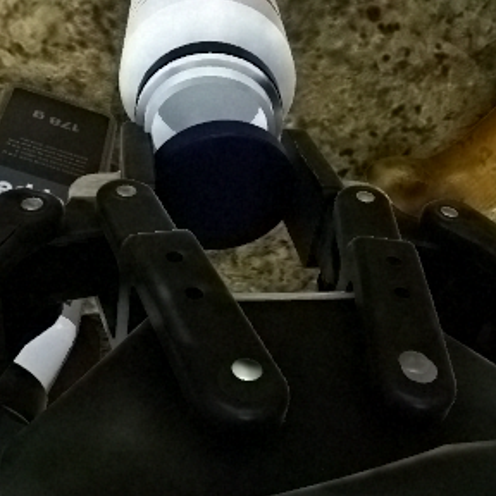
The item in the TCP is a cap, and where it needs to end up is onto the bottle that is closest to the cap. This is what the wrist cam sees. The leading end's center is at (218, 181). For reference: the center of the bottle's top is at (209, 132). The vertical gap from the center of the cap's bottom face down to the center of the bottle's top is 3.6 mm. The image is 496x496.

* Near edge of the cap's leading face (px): (215, 119)
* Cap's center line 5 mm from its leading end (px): (220, 194)
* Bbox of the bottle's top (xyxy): [143, 75, 275, 182]
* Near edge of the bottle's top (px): (206, 75)
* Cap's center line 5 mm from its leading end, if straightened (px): (219, 194)
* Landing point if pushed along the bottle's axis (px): (218, 172)
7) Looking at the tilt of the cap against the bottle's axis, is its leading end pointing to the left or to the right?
Left
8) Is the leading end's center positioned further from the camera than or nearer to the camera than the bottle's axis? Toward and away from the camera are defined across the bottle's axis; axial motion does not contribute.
Further
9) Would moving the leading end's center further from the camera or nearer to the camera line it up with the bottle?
Nearer
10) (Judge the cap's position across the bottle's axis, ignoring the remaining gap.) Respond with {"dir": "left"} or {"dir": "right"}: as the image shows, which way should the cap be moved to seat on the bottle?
{"dir": "left"}
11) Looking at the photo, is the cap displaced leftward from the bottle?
No
